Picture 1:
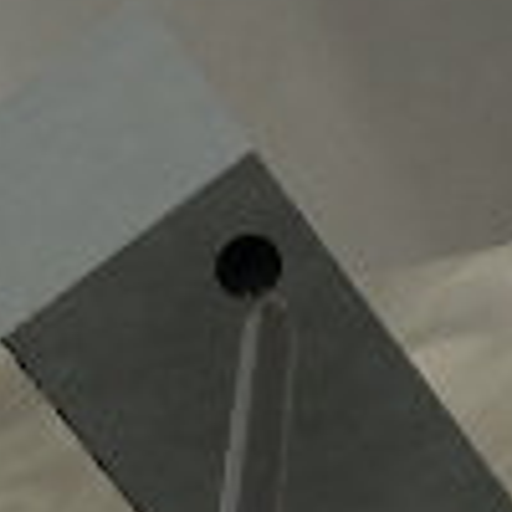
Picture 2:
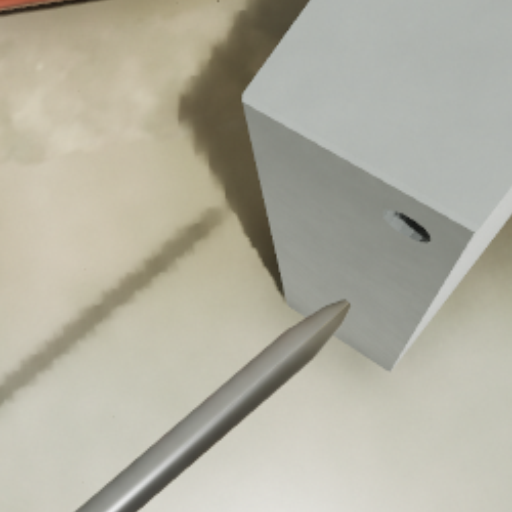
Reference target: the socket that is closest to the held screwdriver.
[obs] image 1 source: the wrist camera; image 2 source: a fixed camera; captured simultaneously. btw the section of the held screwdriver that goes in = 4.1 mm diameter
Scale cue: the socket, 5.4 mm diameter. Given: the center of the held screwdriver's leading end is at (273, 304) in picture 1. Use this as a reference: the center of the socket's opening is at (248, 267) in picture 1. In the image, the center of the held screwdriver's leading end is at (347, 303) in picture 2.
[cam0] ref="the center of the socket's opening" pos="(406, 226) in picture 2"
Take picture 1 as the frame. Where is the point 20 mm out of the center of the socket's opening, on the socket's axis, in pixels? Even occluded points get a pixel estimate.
(304, 348)

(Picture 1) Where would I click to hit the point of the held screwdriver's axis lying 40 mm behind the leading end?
(253, 480)

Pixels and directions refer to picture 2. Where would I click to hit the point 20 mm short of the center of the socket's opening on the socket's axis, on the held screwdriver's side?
(282, 389)

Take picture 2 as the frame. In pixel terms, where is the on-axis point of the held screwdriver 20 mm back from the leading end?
(195, 434)

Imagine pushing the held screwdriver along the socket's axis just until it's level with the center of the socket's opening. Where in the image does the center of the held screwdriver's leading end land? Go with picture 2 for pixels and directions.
(405, 225)

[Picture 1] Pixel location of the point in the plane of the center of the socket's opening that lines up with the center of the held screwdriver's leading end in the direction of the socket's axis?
(247, 267)

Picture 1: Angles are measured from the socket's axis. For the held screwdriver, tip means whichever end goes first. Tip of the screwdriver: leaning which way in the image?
Right

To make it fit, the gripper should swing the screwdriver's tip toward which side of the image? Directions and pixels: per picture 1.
Left

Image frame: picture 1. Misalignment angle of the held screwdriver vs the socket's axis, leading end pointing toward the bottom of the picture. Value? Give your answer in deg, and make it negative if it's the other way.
1

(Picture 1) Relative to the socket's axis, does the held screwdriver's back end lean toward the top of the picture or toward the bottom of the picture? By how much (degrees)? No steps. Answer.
Up, 1 deg

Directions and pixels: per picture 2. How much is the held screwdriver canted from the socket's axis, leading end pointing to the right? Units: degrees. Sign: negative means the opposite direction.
12

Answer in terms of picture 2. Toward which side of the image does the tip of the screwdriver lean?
Right
